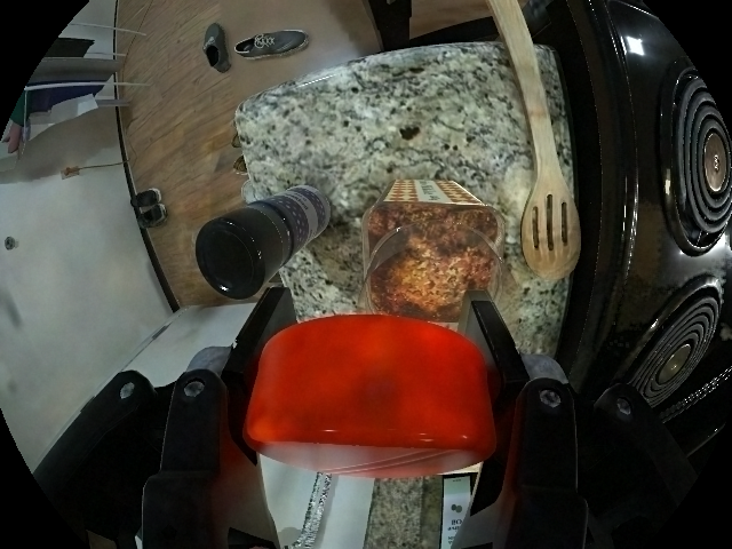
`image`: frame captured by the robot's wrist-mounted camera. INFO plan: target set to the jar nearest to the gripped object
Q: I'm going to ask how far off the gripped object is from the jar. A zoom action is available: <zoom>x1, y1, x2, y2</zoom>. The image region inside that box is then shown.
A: <zoom>200, 119, 630, 549</zoom>
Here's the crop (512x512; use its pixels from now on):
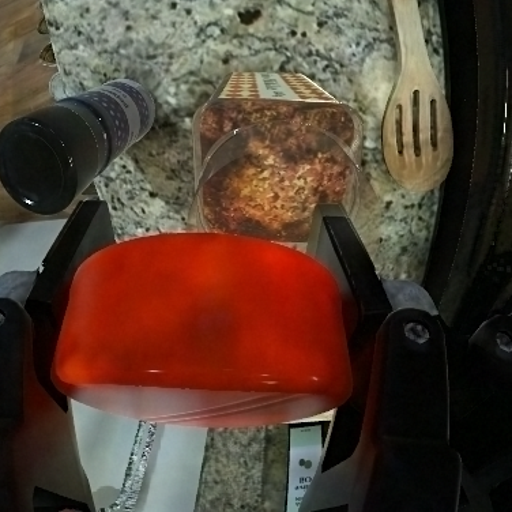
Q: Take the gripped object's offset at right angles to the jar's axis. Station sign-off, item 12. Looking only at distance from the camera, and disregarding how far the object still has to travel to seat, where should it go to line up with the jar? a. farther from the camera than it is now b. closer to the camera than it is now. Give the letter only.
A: b
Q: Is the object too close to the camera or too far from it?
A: Too far
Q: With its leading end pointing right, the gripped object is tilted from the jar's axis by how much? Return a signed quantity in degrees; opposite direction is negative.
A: -4
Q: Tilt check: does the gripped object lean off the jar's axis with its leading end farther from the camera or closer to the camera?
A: Closer
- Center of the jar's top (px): [286, 244]
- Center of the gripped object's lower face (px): [204, 314]
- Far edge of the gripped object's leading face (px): [211, 355]
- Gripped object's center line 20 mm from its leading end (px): [199, 405]
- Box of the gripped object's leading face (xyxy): [74, 228, 338, 355]
